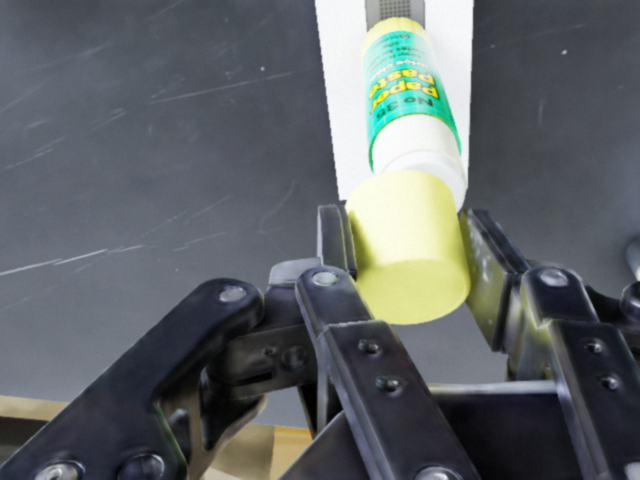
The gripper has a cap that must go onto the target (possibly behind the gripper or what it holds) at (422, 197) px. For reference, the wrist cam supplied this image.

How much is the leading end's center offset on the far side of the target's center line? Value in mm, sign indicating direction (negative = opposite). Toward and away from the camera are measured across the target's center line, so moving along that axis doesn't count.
-3.4
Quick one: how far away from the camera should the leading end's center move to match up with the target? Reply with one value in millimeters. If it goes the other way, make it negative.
+3.4
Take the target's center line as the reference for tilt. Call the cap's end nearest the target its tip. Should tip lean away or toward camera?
away
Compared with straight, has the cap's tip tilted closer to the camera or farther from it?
Closer to the camera.
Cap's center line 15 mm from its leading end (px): (404,250)
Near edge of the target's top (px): (417,161)
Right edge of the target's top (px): (466,190)
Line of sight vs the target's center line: 35 degrees
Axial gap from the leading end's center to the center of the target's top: 8.2 mm
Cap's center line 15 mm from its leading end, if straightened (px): (403,242)
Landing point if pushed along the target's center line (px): (396,192)
